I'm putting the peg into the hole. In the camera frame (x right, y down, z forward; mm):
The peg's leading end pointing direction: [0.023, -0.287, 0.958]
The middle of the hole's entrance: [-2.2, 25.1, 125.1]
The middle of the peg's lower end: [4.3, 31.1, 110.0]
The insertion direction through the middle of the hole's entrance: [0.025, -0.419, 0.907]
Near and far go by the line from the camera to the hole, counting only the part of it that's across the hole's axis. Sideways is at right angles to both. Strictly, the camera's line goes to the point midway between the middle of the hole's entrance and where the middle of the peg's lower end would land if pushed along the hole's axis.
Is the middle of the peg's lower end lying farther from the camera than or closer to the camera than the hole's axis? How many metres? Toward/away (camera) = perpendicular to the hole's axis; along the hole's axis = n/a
0.001 m closer
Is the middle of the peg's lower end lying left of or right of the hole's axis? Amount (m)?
0.007 m right
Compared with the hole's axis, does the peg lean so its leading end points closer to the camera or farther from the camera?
Farther
